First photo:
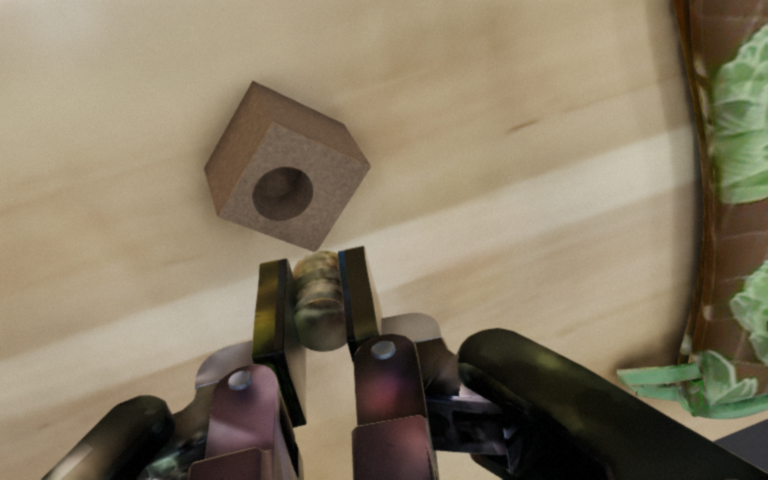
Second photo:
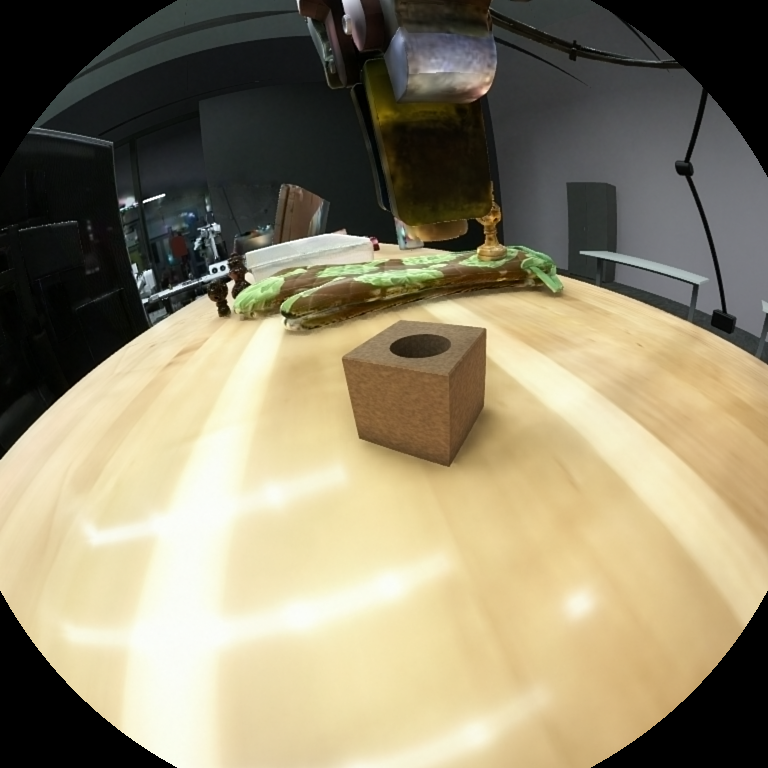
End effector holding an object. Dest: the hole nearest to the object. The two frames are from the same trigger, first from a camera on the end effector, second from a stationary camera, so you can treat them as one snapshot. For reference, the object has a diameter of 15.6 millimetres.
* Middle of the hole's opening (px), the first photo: [283, 194]
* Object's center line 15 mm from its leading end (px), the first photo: [324, 308]
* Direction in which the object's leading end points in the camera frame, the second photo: [0.20, 0.73, 0.66]
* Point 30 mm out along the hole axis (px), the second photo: [409, 232]
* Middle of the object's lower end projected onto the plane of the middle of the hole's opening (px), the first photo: [297, 216]
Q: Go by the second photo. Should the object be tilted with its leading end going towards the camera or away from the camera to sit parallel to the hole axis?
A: Towards
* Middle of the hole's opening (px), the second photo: [420, 345]
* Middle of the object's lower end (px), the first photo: [322, 274]
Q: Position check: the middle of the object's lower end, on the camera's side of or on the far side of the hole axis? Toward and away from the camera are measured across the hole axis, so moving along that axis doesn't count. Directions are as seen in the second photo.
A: Far side
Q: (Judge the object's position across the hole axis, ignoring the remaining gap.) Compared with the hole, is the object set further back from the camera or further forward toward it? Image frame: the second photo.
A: Further back
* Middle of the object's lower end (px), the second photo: [438, 235]
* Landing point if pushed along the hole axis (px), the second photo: [445, 337]
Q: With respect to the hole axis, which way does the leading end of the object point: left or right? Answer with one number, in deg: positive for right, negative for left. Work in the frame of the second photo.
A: +3.0
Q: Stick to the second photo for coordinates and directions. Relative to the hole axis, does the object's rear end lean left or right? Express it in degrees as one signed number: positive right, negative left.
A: -3.0
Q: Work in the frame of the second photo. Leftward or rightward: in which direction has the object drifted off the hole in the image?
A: Rightward
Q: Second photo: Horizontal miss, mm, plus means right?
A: 7 mm
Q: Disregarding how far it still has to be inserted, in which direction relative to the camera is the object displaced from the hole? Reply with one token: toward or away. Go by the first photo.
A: away
